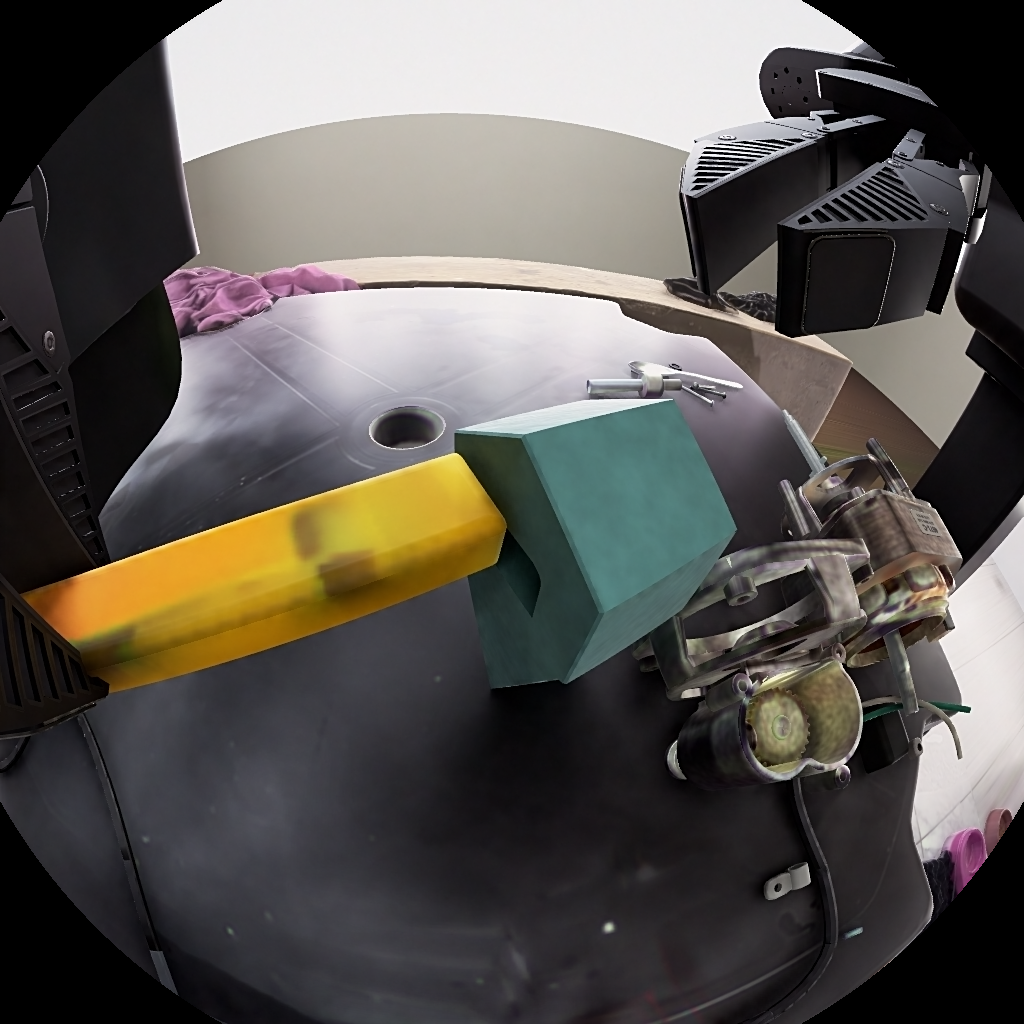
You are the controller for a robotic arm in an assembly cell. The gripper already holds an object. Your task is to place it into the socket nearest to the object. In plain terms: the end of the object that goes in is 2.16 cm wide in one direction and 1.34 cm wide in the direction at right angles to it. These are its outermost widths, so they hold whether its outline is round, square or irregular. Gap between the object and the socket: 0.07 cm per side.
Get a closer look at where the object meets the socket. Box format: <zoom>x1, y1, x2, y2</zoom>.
<zoom>120, 300, 630, 810</zoom>
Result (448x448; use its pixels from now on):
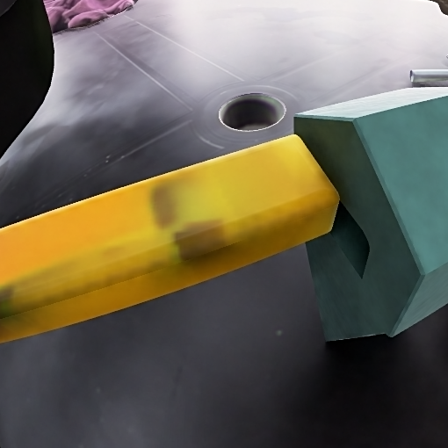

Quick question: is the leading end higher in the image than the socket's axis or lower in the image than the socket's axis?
higher

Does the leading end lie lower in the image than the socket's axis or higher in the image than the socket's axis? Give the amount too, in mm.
11.3 mm higher

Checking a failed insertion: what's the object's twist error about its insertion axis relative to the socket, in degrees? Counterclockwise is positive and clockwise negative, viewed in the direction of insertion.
-7°

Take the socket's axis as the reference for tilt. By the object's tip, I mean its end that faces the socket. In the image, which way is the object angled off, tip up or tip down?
Tip down

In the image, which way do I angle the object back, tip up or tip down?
Tip up

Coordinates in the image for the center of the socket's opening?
(339, 225)

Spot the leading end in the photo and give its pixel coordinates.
(318, 179)

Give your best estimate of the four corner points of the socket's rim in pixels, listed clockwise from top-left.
(317, 170), (371, 242), (362, 279), (315, 212)

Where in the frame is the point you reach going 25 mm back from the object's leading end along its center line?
(209, 212)

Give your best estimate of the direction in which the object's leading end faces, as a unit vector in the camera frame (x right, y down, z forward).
[0.87, -0.27, 0.41]

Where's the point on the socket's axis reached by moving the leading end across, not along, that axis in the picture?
(333, 227)

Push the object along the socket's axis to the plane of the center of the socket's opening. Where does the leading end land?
(325, 177)
